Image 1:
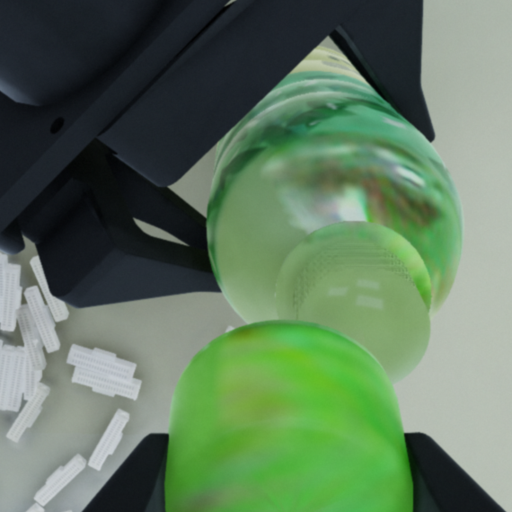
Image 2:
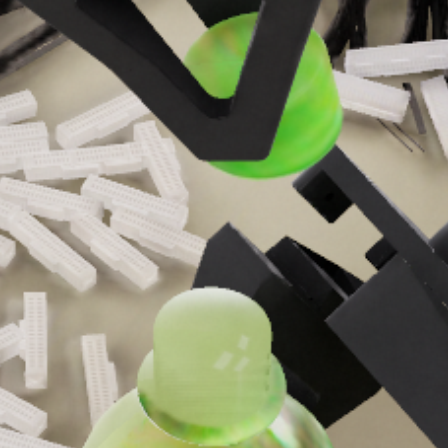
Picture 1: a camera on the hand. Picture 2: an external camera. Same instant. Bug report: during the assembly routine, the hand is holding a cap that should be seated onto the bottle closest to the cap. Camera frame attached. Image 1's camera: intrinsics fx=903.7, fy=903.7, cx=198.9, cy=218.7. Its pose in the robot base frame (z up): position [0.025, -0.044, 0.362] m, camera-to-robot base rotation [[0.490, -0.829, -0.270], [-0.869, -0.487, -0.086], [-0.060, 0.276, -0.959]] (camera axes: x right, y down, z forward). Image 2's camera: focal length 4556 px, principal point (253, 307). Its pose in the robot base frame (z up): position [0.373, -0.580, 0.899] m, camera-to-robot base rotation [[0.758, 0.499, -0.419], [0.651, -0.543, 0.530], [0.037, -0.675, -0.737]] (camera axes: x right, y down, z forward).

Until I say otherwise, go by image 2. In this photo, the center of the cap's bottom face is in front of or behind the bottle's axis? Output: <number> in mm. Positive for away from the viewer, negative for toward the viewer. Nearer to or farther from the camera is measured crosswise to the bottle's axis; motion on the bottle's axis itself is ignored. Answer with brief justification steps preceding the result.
Image 2: leading end at (269, 128), bottle at (212, 331)
Image 1: leading end at (283, 411), bottle at (363, 331)
Let g be the gap along the axis, d the offset away from image 2's camera, and s the offset to the right in image 2
s ≈ 9.5 mm
In image 2 it looks 40.7 mm out along the axis: 0.67 g + 0.74 d - 0.01 s = 40.7
In image 1 it looks -13.1 mm across the axis (right is positive): -0.99 d + 0.14 s = -13.1
Solving: g = 44.8 mm, d = 14.6 mm
Answer: 14.6

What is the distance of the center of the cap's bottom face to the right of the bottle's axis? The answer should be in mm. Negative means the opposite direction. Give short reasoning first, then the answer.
Leading end at (269, 128), bottle at (212, 331)
Gap along the axis ≈ 44.4 mm
Pushed straight on, it lands at (261, 280)
Its miss has a component of 46.0 px to the right
Scale that way ≈ 4.86 px/mm
Offset = 46.0 / 4.86 = 9.5 mm
Answer: 9.5

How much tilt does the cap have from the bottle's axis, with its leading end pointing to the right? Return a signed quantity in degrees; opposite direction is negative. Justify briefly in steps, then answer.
Leading end at (269, 128)
10 mm back along its center line: (261, 92)
If it were straight, that would be at (271, 93)
The difference has a component of 10.0 px to the left
At about 5.05 px/mm, that's 10.0 / 5.05 = 2.0 mm
Its rear end leans asin(2.0 / 10) = 12° that way, so its leading end points to the right
Answer: 12

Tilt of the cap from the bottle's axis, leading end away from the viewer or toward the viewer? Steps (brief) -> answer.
If it were straight, the cap would be seen about 45° from end-on
It's seen about 47° from end-on
Its rear end leans 47 - 45 = 2° away from the viewer, so its leading end points toward the viewer
Answer: Toward
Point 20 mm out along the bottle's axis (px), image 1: (377, 380)
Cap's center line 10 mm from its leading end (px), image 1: (285, 464)
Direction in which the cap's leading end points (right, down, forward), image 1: [0.05, -0.46, 0.88]
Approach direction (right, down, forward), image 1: [0.06, -0.28, 0.96]
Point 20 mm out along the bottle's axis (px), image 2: (215, 264)
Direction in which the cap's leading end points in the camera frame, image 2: [0.16, 0.69, 0.70]
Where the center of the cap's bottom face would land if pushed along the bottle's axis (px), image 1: (276, 293)
